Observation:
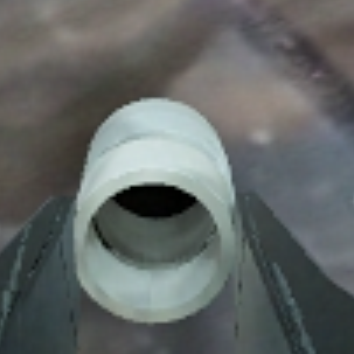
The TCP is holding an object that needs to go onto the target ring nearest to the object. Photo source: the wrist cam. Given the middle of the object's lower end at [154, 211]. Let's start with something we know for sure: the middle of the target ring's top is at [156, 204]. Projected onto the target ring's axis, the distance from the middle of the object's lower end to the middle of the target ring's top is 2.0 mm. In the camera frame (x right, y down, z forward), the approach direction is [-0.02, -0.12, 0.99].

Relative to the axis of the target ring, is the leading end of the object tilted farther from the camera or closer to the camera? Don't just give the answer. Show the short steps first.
Leading end at [154, 211]
10 mm back along its center line: [152, 245]
If it were straight, that would be at [153, 240]
The difference has a component of 5.6 px farther from the camera
At about 7.64 px/mm, that's 5.6 / 7.64 = 0.7 mm
Its back end leans asin(0.7 / 10) = 4° that way, so its leading end points closer to the camera
So: closer
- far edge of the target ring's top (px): [153, 279]
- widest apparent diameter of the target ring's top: 156 px
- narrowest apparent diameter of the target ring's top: 148 px
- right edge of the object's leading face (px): [233, 214]
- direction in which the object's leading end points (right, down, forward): [0.00, -0.19, 0.98]
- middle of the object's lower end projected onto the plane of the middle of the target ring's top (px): [155, 206]
